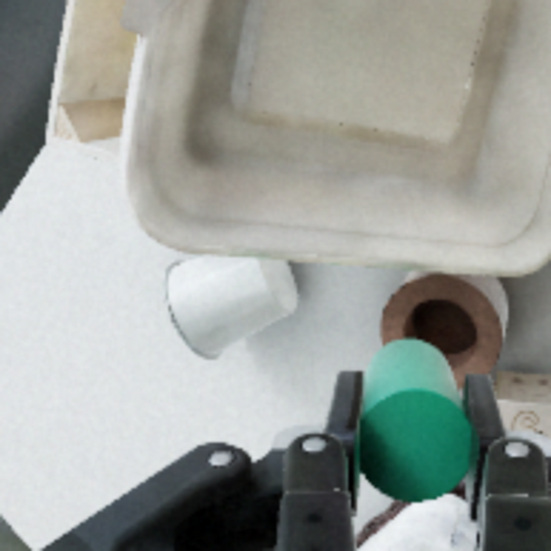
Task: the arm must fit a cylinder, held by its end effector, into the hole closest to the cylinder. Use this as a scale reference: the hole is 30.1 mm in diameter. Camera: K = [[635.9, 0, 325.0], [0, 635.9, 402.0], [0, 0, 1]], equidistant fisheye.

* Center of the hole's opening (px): (440, 335)
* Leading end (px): (408, 381)
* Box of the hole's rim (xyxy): [403, 299, 477, 370]
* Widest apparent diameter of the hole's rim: 76 px
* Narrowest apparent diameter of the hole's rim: 69 px
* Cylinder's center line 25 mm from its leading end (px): (410, 403)
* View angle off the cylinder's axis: 14.2°
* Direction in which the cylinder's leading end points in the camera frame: [0.11, -0.28, 0.96]
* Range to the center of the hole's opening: 25.1 cm
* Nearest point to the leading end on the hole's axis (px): (415, 389)
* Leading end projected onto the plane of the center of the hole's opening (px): (434, 329)
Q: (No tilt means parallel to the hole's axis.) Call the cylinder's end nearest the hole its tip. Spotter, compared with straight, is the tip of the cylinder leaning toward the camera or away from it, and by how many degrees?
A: Away from the camera, 15.3°
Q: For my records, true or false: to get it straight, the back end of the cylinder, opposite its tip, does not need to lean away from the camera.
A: False
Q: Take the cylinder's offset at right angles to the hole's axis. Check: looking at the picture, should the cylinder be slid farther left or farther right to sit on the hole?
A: Farther right
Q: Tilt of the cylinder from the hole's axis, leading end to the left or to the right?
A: Left
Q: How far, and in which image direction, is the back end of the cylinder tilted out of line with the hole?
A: 7.5° to the right
